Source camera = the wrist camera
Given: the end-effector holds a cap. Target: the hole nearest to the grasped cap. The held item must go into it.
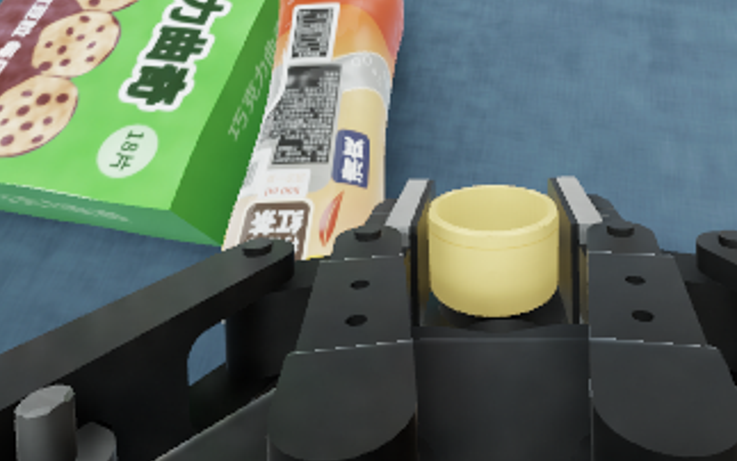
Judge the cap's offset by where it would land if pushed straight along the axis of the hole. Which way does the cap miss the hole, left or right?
left
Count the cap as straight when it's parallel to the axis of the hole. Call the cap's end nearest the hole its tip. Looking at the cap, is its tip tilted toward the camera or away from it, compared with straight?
away
